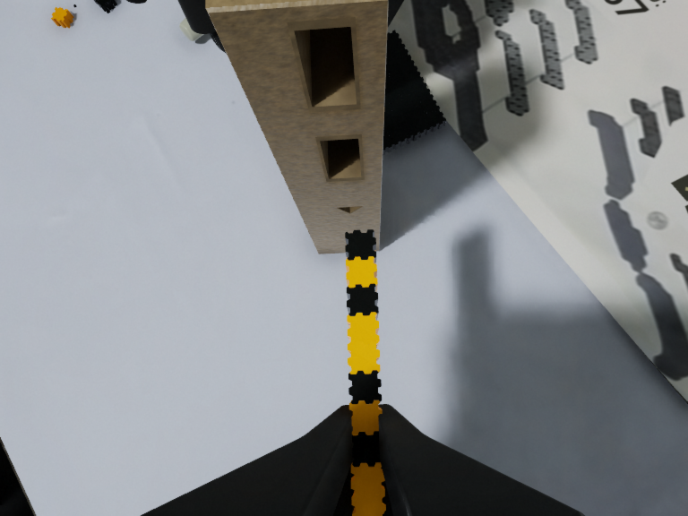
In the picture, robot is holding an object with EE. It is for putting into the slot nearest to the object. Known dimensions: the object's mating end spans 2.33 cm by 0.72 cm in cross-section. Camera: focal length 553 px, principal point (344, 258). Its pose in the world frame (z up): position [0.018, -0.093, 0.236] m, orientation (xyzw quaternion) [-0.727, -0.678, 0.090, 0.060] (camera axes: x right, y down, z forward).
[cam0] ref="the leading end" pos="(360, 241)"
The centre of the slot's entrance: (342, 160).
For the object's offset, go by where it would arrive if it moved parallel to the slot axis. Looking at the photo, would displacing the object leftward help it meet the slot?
Yes
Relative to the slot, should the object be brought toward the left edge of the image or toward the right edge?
It should be brought toward the left edge.
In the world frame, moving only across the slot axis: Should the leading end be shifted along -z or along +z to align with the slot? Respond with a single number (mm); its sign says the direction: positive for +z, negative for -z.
+5
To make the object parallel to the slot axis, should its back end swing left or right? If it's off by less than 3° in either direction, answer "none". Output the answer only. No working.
none
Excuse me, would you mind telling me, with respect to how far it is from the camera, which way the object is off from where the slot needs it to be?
Too far from the camera
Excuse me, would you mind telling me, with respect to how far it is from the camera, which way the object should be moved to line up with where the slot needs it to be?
Nearer the camera
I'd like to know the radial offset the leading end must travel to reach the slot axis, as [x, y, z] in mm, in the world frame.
[-0.1, -3.5, 4.7]
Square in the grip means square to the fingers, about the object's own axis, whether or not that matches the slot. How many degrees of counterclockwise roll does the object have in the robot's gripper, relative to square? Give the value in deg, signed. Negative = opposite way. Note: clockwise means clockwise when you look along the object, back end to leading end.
-1
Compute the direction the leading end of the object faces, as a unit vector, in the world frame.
[-1.00, 0.04, -0.01]
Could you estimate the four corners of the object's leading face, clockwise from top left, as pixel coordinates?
(344, 229), (374, 229), (373, 251), (347, 252)
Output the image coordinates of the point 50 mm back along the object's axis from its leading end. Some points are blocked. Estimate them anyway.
(365, 451)
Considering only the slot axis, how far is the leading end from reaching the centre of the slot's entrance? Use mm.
20 mm
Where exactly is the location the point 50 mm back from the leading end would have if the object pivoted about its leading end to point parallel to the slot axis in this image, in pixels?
(369, 451)
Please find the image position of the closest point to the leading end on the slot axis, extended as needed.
(345, 237)
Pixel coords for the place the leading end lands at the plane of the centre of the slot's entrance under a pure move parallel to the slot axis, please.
(356, 166)
